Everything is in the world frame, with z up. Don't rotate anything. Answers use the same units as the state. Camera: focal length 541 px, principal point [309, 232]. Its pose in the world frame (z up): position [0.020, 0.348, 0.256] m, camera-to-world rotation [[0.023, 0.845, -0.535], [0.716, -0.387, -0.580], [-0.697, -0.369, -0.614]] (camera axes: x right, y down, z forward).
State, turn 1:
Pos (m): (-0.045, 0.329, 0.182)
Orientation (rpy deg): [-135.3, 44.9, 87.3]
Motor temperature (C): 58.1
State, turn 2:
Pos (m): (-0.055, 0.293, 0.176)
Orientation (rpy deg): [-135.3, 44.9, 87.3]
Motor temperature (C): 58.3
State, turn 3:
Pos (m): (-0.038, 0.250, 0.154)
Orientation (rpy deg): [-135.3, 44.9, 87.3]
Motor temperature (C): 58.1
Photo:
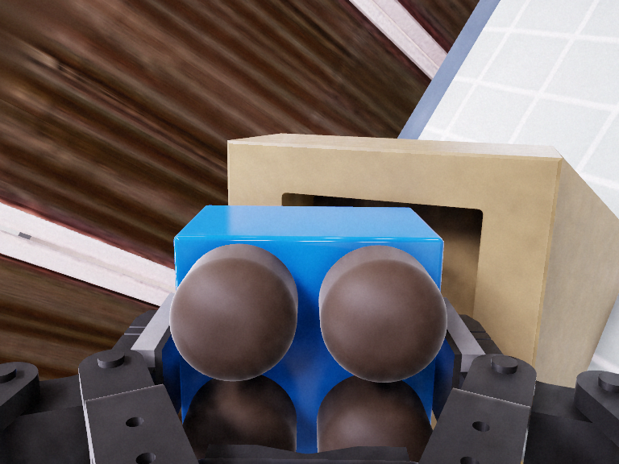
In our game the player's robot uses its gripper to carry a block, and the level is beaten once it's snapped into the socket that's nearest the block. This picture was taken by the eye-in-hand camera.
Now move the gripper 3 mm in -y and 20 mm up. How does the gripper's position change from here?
(0.000, -0.003, 0.020)

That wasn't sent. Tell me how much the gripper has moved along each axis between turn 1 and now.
(0.007, -0.079, -0.028)

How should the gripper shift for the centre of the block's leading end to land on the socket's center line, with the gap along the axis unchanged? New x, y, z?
(-0.033, 0.264, 0.146)
